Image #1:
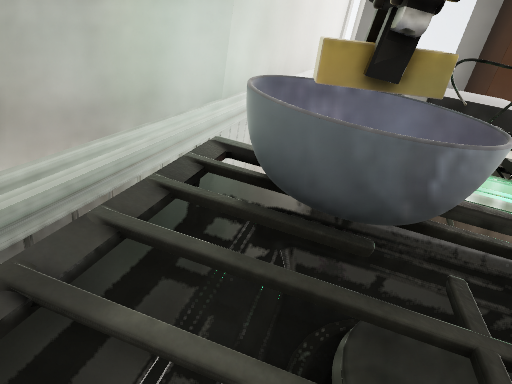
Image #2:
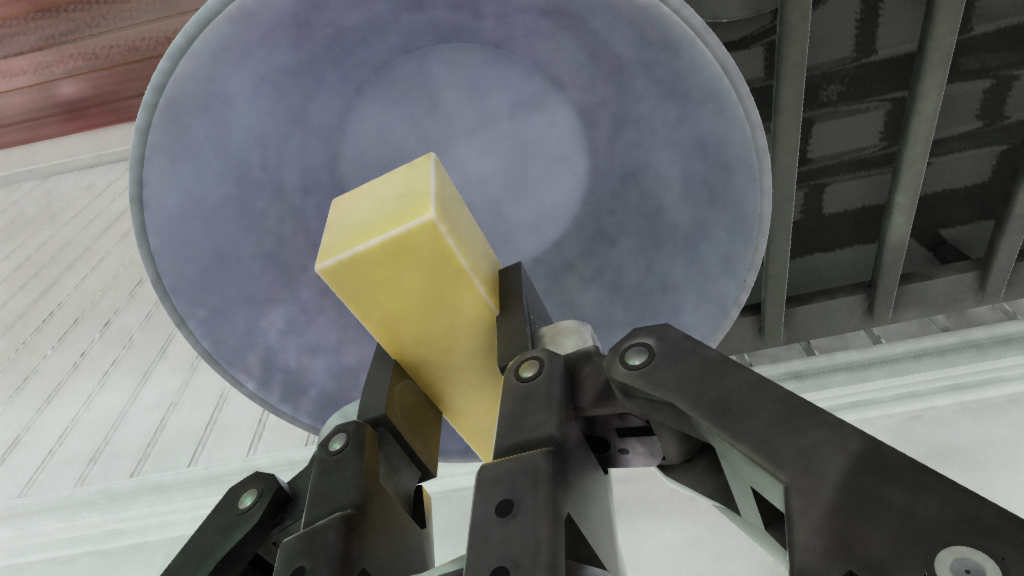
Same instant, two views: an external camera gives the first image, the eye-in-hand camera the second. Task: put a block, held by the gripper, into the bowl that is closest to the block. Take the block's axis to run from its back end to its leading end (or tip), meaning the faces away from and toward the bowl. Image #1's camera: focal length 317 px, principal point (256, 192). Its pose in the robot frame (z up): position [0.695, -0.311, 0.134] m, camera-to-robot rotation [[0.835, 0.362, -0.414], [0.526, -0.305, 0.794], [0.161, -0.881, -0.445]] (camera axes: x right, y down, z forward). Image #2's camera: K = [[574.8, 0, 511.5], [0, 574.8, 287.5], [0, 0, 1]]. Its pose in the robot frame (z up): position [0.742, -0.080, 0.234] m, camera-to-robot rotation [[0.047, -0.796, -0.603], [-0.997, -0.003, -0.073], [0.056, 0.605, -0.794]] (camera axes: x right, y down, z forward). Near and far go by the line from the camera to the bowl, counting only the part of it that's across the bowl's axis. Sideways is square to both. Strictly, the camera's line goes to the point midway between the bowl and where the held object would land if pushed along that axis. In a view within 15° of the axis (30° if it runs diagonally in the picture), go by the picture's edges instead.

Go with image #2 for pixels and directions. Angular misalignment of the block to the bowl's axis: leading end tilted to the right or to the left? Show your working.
Leading end at (464, 296)
20 mm back along its center line: (468, 349)
If it were straight, that would be at (463, 348)
The difference has a component of 5.0 px to the right
At about 4.2 px/mm, that's 5.0 / 4.2 = 1.2 mm
Its back end leans asin(1.2 / 20) = 3° that way, so its leading end points to the left
So: Left

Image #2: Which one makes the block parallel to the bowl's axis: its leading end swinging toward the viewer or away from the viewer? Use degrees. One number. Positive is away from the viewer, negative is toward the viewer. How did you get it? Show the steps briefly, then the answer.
Leading end at (464, 296)
20 mm back along its center line: (468, 349)
If it were straight, that would be at (463, 348)
The difference has a component of 1.6 px away from the viewer
At about 3.06 px/mm, that's 1.6 / 3.06 = 0.5 mm
Its back end leans asin(0.5 / 20) = 1° that way, so its leading end points toward the viewer
So: +1

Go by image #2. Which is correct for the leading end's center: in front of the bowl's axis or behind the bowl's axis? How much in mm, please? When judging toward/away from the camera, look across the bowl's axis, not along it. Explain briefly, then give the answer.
Image #2: leading end at (464, 296), bowl at (465, 273)
Image #1: leading end at (373, 87), bowl at (369, 103)
Let g be the gap along the axis, d the offset away from image #2's camera, and s the offset to the right in image #2
s ≈ -0.1 mm
In image #2 it looks 6.2 mm out along the axis: 0.58 g + 0.81 d = 6.2
In image #1 it looks 10.0 mm out along the axis: 0.99 g + 0.03 d - 0.12 s = 10.0
Solving: g = 10.1 mm, d = 0.4 mm
So: Behind, 0.4 mm
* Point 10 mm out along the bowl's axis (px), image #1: (374, 88)
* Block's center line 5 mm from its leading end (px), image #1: (376, 80)
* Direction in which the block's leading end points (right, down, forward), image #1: [-0.11, 0.87, 0.48]
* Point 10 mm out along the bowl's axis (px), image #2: (464, 295)
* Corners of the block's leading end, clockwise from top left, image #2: (330, 198), (433, 148), (564, 369), (485, 399)
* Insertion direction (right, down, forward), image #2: [-0.06, -0.60, 0.79]
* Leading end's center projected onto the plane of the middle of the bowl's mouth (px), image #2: (464, 274)
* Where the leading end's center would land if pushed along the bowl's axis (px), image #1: (369, 102)
